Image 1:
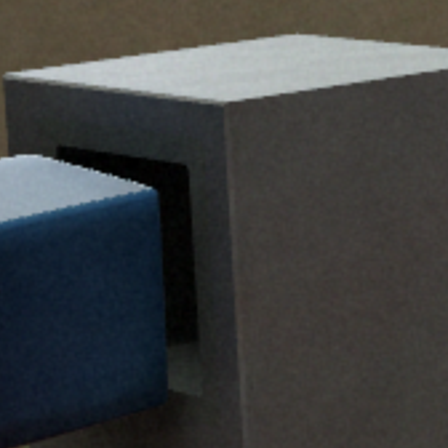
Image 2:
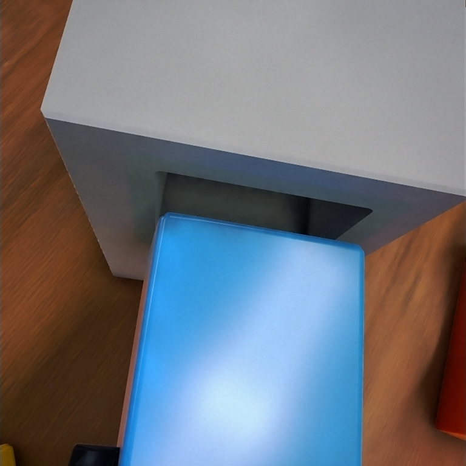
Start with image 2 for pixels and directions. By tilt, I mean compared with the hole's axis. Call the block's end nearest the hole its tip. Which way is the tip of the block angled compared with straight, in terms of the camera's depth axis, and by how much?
Toward the camera, 3°
